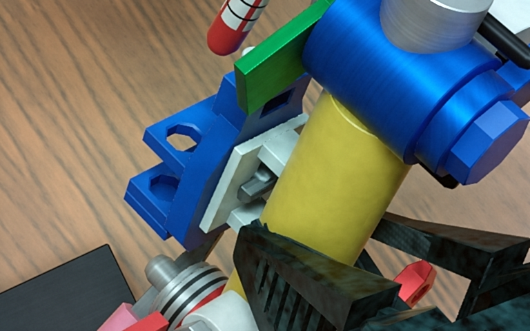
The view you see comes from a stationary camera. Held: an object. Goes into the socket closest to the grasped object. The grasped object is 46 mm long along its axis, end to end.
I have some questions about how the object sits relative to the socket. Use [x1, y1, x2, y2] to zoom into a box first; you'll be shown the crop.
[90, 0, 330, 240]
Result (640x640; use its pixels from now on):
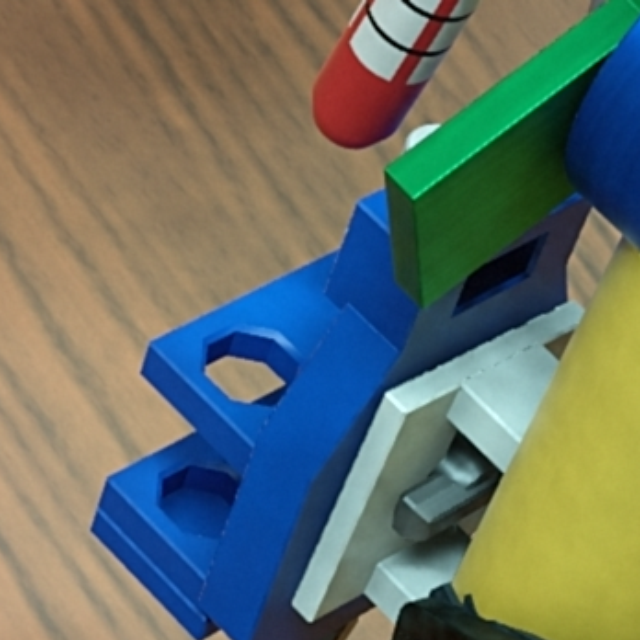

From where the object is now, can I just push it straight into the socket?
No. Tilt the object's tail end 8.3 deg to the left and 6.2 deg further from the camera, pivoting on its leading end. Then slide it straight in.

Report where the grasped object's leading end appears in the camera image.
(344,122)

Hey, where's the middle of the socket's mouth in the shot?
(253,365)

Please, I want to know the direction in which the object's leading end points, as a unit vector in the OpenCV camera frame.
[-0.40, 0.52, 0.75]

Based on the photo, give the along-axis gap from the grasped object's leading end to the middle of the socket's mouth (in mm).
34.1 mm

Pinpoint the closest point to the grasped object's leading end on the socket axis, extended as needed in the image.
(344,121)

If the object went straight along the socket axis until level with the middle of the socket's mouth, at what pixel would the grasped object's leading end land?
(254,365)

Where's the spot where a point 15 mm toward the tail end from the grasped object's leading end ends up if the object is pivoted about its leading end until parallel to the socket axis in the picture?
(388,3)

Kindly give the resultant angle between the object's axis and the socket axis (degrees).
10.4 deg
